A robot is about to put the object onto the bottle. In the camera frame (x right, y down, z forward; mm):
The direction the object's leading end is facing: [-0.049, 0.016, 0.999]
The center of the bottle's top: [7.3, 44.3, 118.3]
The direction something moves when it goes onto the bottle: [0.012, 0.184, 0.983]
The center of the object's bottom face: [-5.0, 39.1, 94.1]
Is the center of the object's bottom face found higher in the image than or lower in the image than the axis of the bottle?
higher
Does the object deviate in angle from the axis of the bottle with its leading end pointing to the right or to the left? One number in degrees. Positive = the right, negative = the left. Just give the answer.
-3.5
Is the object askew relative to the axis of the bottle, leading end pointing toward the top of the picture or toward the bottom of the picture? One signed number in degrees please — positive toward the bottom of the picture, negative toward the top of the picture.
-9.7
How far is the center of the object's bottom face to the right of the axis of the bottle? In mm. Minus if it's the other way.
-12.0
